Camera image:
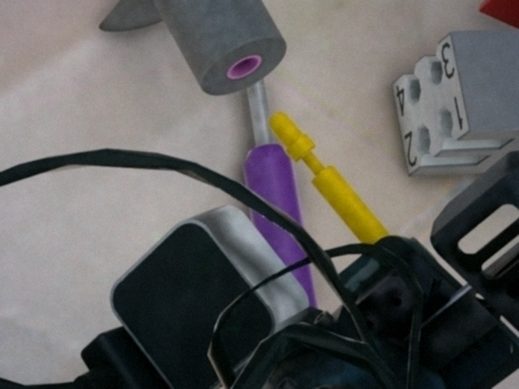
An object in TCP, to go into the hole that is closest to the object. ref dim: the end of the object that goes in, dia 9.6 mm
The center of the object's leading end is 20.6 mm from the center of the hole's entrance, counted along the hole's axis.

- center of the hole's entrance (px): (244, 67)
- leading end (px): (273, 115)
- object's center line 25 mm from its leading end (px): (320, 171)
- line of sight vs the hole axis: 65°
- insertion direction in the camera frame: [-0.45, -0.82, 0.36]
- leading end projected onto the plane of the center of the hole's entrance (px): (246, 67)
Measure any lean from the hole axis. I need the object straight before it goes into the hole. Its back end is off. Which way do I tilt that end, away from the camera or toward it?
Toward the camera.
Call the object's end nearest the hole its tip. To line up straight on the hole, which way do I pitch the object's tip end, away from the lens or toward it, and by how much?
Away from the lens, 17°
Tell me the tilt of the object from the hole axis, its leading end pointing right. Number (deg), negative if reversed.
-10
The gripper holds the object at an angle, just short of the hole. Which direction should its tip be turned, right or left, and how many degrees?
Right, 10 degrees
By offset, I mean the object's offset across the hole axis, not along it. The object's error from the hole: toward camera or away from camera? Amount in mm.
Away from camera, 1.6 mm.
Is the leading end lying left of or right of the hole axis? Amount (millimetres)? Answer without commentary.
0.6 mm right
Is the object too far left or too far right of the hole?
right
